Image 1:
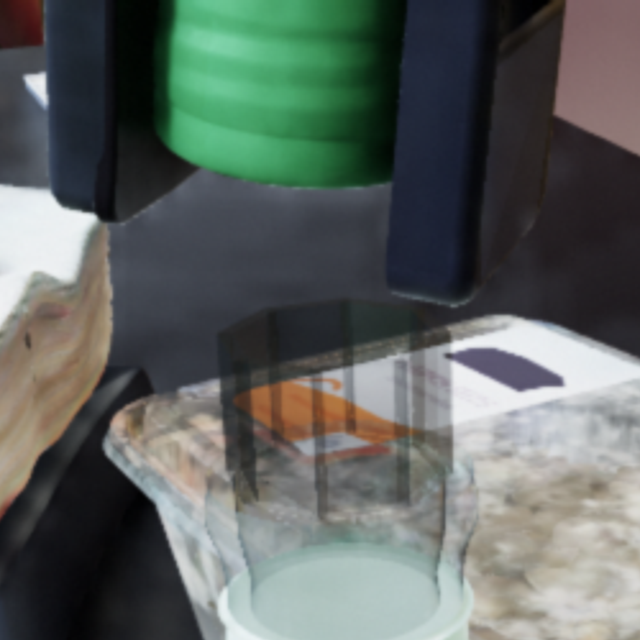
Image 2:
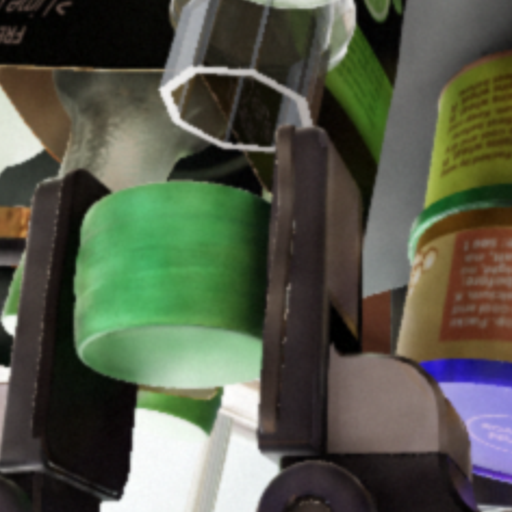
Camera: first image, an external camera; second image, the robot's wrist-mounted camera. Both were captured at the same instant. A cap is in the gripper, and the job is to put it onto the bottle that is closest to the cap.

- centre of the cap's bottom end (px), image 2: (186, 223)
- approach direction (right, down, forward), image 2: [0.22, -0.84, 0.49]
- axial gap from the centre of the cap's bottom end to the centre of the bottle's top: 17.3 mm
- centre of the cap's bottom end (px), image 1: (297, 139)
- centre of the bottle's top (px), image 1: (331, 332)

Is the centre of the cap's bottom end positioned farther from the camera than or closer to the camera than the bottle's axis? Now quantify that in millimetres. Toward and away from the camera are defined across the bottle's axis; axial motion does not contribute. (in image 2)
0.6 mm farther

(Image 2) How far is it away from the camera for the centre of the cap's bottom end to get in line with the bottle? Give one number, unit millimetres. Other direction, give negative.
-0.6
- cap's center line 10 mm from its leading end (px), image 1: (309, 25)

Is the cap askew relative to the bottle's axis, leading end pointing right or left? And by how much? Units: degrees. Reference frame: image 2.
12° left
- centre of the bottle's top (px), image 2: (236, 111)
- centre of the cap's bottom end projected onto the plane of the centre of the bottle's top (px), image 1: (308, 328)
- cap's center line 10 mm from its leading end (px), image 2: (183, 298)
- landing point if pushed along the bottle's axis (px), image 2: (217, 108)
